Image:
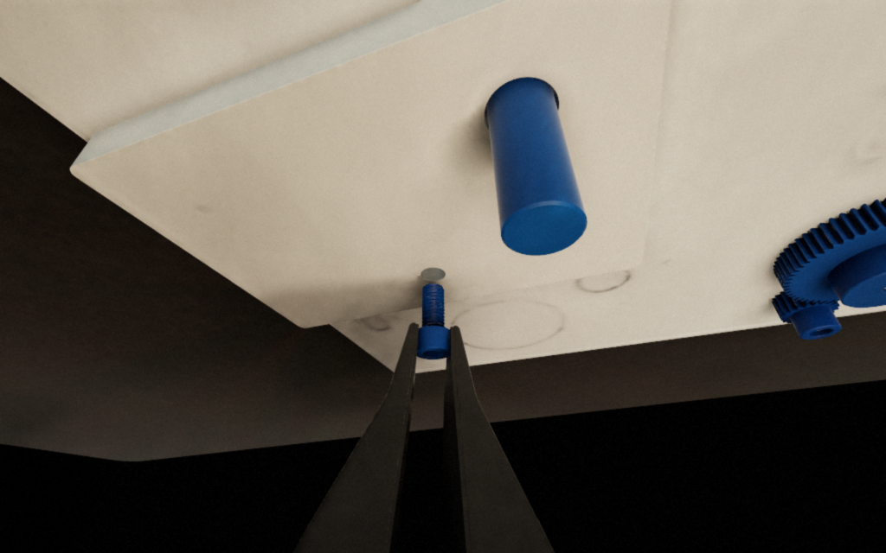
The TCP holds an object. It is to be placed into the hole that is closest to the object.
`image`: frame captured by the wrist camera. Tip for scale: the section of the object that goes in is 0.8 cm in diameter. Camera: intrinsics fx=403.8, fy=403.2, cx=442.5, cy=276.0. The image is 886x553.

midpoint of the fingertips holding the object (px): [435, 334]
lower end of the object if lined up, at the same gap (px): [433, 289]
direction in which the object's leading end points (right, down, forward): [-0.01, -0.87, 0.49]
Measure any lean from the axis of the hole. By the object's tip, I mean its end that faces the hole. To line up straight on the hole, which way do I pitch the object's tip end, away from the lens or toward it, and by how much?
Away from the lens, 4°
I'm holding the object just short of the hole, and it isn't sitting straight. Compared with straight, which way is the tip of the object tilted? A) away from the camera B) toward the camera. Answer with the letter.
B
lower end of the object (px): [433, 288]
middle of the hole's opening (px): [433, 274]
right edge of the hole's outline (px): [445, 274]
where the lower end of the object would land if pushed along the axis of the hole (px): [433, 274]
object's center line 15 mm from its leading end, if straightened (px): [433, 325]
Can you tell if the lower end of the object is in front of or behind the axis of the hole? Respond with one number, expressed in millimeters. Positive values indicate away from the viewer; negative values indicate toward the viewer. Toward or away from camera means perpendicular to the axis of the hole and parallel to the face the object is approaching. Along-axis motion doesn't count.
-0.3
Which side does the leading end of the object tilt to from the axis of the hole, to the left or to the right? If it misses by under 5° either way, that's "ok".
ok
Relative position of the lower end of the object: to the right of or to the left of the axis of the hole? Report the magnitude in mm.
0.1 mm right
